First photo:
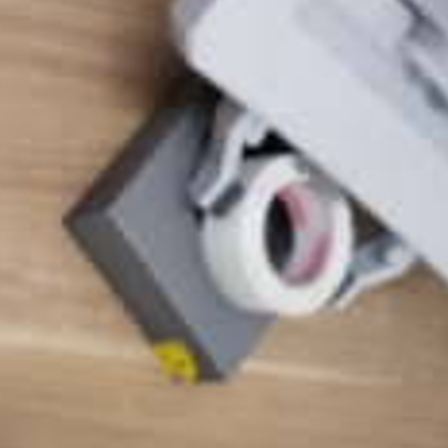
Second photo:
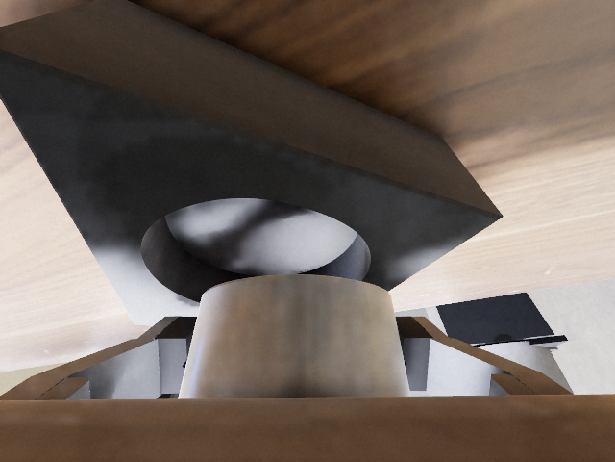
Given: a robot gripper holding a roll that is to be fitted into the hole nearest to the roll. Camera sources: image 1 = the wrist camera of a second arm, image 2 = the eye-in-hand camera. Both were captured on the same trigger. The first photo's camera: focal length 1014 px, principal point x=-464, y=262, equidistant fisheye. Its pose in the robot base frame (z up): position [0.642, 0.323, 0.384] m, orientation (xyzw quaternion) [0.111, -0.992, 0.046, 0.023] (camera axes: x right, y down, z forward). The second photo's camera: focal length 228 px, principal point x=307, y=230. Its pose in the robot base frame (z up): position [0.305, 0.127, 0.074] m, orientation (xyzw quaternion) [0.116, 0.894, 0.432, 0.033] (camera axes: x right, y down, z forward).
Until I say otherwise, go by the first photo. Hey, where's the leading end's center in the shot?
x=259, y=235

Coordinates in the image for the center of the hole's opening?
x=246, y=193

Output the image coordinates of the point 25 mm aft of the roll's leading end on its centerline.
x=294, y=235

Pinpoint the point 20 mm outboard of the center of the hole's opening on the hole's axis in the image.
x=275, y=186

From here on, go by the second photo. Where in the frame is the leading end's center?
x=297, y=305

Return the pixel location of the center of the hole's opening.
x=263, y=275

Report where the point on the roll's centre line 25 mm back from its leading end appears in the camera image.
x=297, y=386

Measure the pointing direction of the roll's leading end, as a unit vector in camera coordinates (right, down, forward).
[-0.02, -0.85, 0.52]

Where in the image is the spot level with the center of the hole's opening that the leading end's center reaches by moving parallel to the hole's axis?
x=297, y=294

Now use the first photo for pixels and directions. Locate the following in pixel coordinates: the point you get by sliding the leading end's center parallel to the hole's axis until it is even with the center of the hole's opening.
x=253, y=237

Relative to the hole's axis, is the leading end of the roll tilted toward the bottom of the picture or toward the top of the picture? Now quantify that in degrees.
Up, 5 deg

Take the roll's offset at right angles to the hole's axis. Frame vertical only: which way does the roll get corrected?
Toward the top

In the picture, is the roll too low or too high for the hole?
It's too low in the picture.

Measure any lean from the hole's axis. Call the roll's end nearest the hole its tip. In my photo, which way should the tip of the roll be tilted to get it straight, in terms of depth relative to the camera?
Toward the camera
